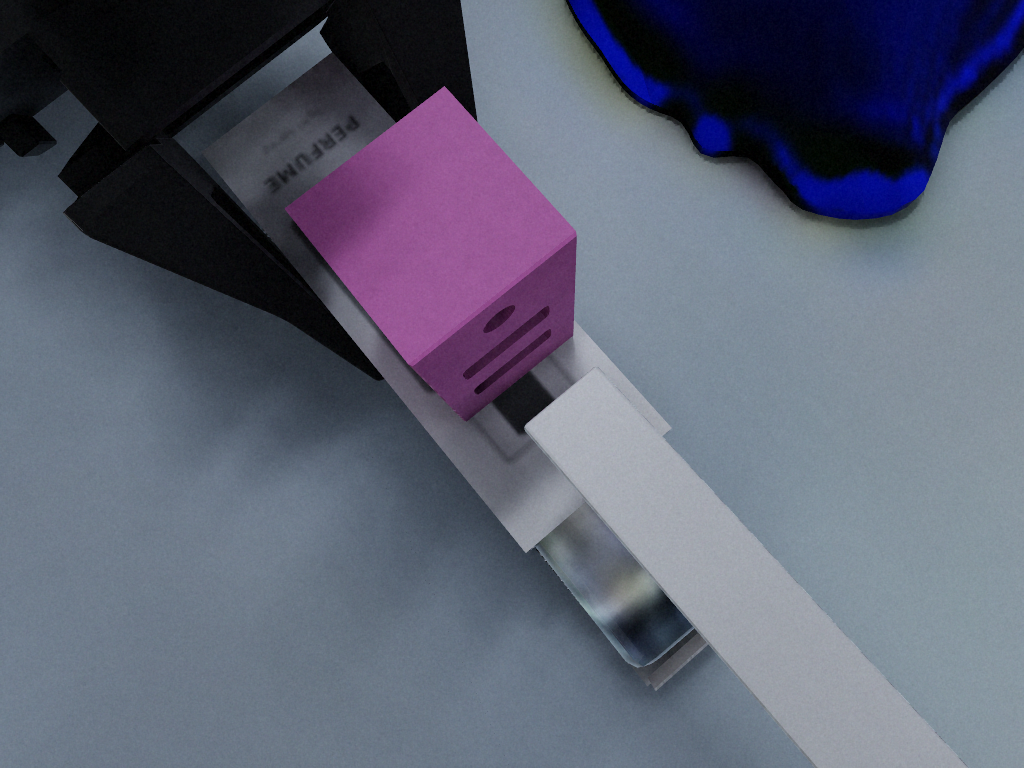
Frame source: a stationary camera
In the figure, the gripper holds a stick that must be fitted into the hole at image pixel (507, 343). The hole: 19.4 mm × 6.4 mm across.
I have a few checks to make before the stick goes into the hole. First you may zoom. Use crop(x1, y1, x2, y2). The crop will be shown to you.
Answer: crop(310, 140, 920, 750)
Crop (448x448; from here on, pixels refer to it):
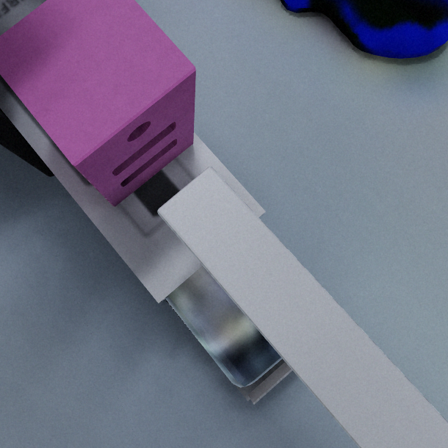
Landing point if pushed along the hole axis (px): x=144, y=141
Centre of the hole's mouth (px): x=144, y=149

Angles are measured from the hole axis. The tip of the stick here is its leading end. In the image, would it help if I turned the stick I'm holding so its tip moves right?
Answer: Yes
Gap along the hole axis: 14.2 mm

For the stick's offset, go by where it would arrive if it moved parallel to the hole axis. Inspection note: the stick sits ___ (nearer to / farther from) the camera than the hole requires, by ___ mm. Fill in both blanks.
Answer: Nearer to, 5.5 mm

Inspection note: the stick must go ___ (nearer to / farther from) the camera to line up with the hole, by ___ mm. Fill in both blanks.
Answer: Farther from, 5.5 mm

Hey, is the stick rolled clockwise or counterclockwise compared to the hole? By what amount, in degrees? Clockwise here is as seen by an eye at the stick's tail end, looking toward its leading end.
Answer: 1.2° clockwise
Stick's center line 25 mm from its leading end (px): x=260, y=274
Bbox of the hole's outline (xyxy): [111, 120, 176, 177]
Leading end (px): x=183, y=188
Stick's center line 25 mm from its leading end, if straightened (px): x=257, y=276
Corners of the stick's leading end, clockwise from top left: x=155, y=210, x=210, y=164, x=210, y=168, x=157, y=212
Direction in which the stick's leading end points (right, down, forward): [-0.63, -0.73, 0.26]

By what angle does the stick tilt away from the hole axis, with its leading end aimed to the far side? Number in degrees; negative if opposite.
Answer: 3.5

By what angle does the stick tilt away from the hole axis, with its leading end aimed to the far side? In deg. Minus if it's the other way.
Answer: 3.5
